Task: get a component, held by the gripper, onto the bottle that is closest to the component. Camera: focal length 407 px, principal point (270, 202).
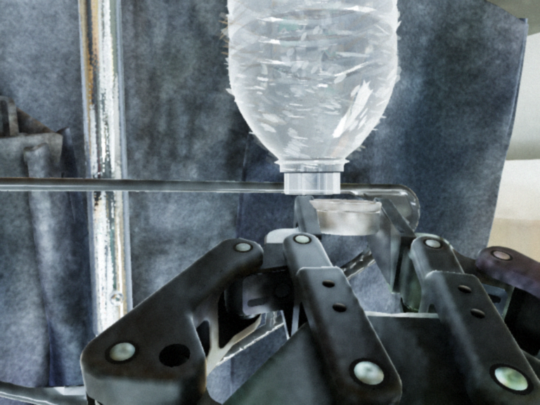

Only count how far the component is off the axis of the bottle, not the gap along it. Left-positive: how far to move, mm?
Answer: 13.0 mm
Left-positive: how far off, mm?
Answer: -13.0 mm
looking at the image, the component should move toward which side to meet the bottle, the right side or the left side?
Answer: the left side
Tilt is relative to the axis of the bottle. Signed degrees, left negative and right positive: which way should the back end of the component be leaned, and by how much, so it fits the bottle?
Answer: +2°
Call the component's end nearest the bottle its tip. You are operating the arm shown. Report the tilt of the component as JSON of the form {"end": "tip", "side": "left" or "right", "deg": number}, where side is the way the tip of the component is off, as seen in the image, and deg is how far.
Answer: {"end": "tip", "side": "right", "deg": 2}
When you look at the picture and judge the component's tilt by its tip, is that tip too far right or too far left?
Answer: The tip is too far right.
